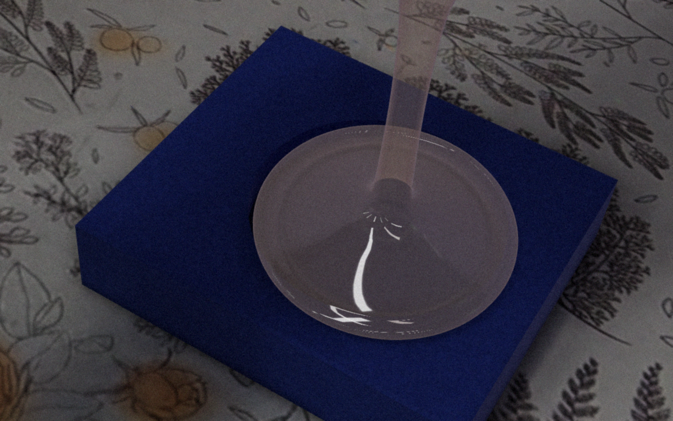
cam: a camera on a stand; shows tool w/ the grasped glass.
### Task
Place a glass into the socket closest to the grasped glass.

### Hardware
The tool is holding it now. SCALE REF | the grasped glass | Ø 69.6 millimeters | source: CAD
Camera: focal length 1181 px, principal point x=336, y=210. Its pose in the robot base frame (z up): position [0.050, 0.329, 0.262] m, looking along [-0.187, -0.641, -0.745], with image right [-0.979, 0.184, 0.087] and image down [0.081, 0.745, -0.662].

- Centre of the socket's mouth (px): x=378, y=211
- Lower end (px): x=385, y=229
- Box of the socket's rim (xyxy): [248, 120, 507, 316]
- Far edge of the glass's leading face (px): x=402, y=132
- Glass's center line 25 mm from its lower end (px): x=396, y=167
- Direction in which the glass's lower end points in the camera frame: [-0.07, 0.62, 0.78]
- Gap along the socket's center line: 0.003 m
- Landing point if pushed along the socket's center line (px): x=383, y=237
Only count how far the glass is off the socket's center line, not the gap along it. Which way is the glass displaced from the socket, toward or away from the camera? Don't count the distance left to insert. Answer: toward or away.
toward
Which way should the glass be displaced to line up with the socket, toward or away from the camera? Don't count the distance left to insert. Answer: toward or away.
away
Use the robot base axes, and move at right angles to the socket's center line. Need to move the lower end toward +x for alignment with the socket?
No
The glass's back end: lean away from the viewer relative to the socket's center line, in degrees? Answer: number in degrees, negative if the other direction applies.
-3.5
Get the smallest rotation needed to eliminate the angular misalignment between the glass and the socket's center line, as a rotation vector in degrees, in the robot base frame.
[3, -2, 0]
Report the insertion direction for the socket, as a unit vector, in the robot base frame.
[0.00, 0.00, -1.00]
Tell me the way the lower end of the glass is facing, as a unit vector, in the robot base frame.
[-0.03, -0.06, -1.00]
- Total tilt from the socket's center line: 3.5°
